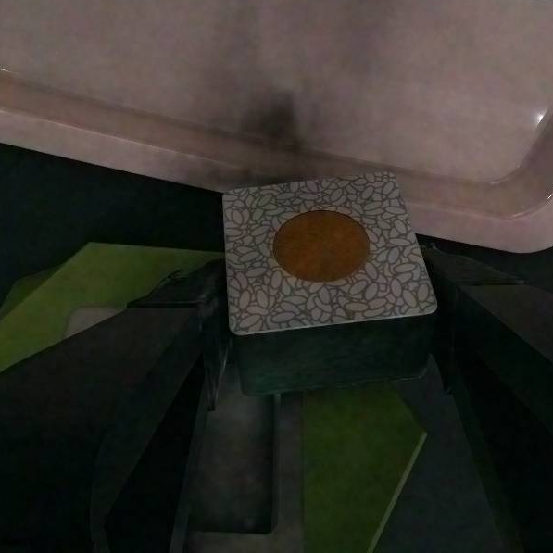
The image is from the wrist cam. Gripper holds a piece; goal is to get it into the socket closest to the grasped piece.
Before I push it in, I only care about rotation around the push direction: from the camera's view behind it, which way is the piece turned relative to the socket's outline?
Counterclockwise

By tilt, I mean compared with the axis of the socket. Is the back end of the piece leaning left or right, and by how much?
Left, 10°

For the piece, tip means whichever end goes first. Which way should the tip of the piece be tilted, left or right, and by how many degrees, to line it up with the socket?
Left, 10 degrees

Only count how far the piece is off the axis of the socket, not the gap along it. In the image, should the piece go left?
Yes

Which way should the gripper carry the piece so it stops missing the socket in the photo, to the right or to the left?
It should carry it to the left.

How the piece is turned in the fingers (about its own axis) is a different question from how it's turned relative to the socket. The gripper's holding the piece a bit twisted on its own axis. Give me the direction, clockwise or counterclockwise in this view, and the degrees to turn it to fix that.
Clockwise, 5°

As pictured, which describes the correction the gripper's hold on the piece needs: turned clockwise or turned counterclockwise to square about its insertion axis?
It needs to be turned clockwise.

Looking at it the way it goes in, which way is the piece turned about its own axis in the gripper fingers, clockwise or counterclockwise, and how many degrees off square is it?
5° counterclockwise

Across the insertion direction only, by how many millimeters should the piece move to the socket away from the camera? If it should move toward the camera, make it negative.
-24 mm

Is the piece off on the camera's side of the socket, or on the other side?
the other side
